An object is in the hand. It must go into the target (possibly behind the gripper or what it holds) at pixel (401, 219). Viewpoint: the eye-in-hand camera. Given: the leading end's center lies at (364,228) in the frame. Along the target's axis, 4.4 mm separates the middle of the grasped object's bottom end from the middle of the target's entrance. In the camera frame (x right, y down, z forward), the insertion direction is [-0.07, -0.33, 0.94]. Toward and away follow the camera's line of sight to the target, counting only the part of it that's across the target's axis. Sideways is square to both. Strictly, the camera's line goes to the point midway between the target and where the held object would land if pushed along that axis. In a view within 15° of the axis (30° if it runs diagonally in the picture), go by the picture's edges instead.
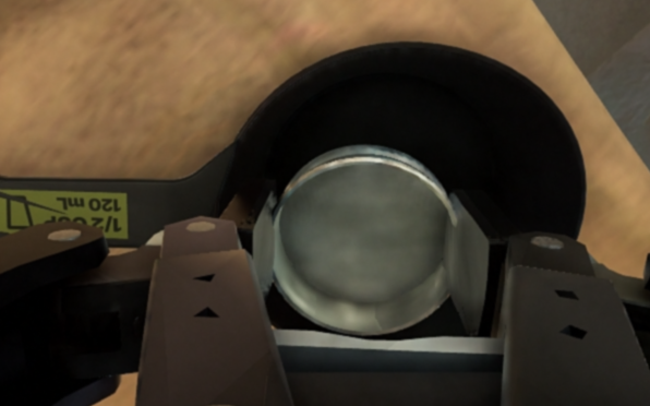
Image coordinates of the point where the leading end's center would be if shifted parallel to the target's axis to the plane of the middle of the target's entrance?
(362,223)

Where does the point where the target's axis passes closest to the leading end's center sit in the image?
(405,224)

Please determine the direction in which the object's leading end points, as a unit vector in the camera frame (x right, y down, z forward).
[0.06, -0.46, 0.89]

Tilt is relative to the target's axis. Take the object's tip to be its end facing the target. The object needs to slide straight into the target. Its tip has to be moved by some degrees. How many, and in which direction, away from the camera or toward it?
3 degrees, away from the camera.

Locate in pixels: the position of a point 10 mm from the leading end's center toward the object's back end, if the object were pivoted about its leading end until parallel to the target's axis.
(370,242)

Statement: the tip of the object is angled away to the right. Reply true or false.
true

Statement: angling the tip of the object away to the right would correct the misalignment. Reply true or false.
false

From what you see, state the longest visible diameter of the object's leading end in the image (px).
176 px

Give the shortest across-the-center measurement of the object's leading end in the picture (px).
158 px

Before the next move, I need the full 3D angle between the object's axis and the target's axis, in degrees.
11°
